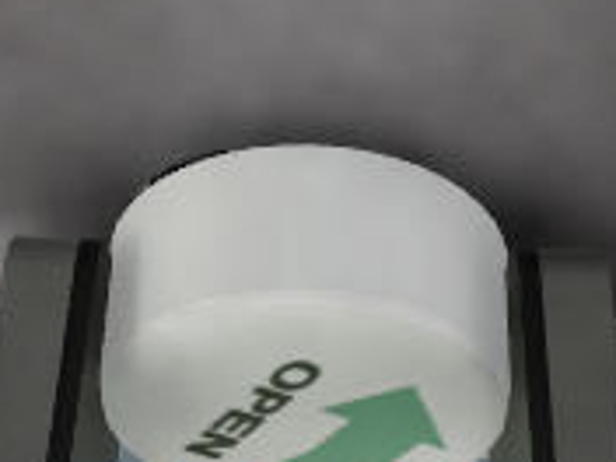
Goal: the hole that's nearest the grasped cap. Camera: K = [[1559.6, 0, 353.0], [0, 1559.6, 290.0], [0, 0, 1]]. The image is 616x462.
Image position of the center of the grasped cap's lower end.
(309, 268)
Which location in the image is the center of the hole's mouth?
(313, 273)
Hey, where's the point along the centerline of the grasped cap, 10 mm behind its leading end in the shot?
(306, 374)
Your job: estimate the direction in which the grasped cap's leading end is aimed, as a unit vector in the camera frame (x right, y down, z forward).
[0.01, -0.83, 0.55]
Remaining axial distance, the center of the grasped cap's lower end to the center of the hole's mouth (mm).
2.1 mm
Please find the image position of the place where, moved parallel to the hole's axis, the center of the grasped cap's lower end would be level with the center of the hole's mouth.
(313, 247)
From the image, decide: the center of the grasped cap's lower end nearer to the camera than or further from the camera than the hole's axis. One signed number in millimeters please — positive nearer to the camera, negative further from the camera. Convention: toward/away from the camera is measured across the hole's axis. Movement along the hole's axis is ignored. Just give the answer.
3.7
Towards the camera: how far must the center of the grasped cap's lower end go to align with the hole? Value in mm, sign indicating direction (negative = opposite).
-3.7
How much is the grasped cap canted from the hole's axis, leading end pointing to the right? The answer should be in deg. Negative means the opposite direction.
-7
